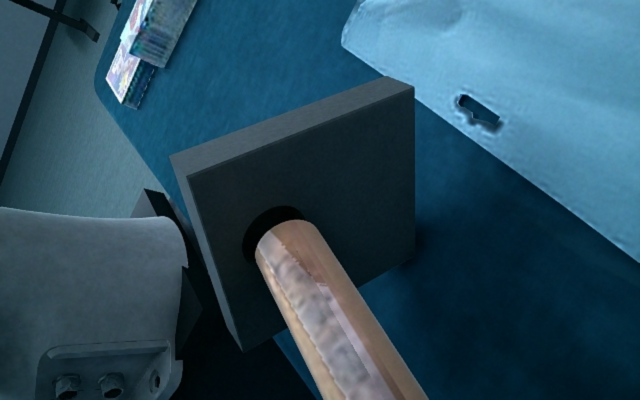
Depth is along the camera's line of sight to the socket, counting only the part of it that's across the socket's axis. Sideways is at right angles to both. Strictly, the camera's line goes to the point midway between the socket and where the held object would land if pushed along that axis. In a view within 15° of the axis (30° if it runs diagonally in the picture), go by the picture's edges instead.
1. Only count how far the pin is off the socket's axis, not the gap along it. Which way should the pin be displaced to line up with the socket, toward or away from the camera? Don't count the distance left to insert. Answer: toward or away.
toward
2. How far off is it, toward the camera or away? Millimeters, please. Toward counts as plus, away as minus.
-1.9 mm
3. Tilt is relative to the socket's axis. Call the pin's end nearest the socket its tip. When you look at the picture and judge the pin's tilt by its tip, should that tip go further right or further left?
The tip should go further left.
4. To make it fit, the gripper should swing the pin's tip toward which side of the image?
Left
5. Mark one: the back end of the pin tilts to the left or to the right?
left
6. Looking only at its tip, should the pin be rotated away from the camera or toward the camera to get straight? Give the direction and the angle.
Away from the camera, 5.6°
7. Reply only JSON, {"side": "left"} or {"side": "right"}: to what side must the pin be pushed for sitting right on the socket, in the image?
{"side": "left"}
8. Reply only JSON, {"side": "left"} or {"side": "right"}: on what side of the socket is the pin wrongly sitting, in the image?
{"side": "right"}
